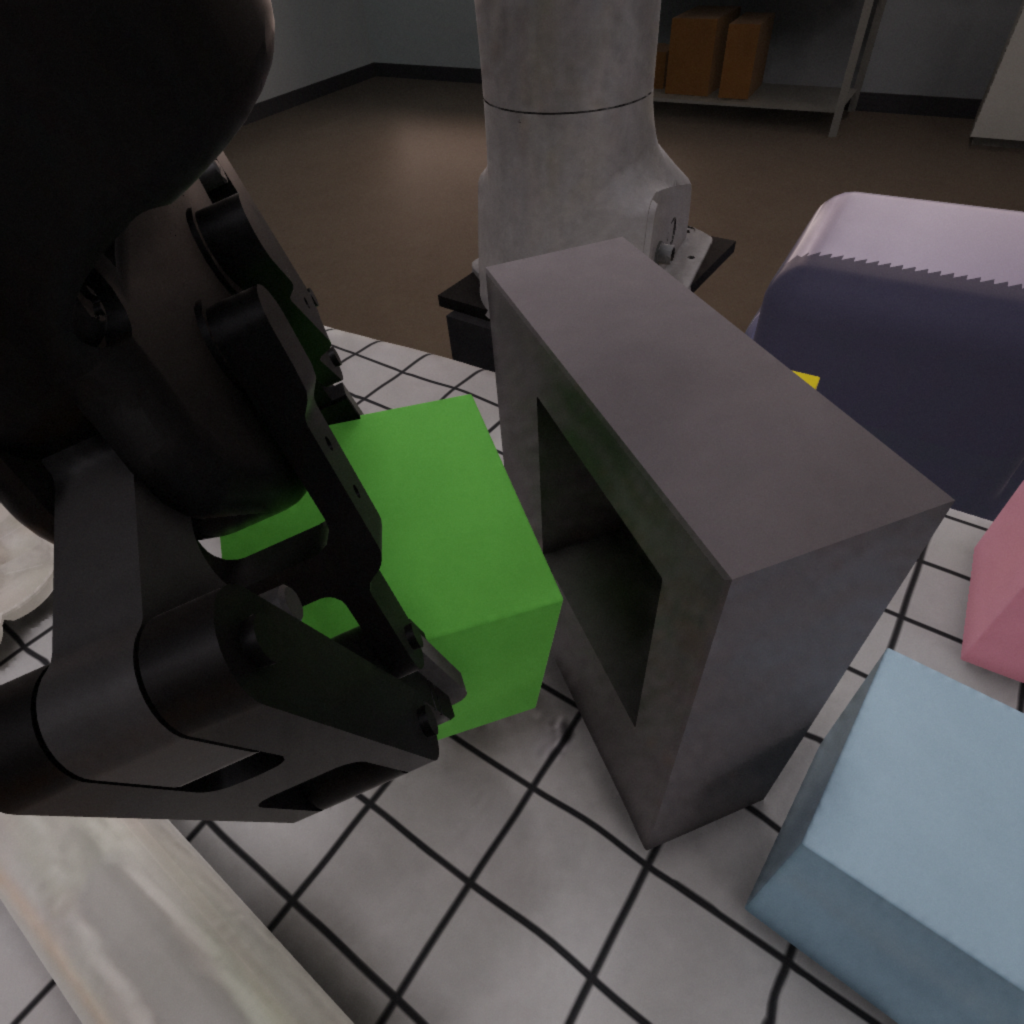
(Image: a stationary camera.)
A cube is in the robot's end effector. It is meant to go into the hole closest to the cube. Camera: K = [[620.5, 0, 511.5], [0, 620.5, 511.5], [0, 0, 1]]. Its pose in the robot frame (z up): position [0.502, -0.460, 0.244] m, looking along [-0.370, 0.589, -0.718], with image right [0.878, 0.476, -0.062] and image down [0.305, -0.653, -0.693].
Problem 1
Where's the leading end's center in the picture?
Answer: (505, 557)

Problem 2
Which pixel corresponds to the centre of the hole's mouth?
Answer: (586, 563)

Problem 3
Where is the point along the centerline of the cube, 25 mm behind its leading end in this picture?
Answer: (424, 578)

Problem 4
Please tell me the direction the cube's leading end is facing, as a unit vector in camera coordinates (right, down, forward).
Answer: [0.94, -0.23, 0.24]

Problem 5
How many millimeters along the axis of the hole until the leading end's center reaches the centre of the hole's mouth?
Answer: 21.7 mm

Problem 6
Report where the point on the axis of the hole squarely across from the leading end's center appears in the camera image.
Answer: (518, 586)

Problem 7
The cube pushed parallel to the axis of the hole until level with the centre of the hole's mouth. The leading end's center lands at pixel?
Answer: (572, 535)

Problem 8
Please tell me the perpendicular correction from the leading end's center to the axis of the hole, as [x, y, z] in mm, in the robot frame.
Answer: [7.7, -6.8, -1.7]

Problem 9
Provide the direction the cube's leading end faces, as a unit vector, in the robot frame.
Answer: [0.66, 0.74, -0.07]

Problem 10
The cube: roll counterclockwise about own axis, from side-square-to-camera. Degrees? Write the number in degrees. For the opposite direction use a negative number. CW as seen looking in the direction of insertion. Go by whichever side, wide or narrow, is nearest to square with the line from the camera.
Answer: 31

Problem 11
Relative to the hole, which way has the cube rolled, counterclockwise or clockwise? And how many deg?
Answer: Clockwise, 9 degrees

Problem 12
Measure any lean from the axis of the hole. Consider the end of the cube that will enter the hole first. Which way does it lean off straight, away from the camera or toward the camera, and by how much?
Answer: Away from the camera, 3°

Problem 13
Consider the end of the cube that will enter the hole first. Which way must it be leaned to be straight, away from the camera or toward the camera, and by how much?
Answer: Toward the camera, 3°

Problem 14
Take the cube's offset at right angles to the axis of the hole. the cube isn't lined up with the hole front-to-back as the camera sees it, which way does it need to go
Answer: forward, toward the camera

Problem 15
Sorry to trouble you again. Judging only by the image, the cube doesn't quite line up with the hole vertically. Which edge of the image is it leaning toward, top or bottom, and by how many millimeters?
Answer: Top, 9.2 mm

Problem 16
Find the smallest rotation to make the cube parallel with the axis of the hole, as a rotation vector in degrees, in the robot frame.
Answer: [3, -3, 0]

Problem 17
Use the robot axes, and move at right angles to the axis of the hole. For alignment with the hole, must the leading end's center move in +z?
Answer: No
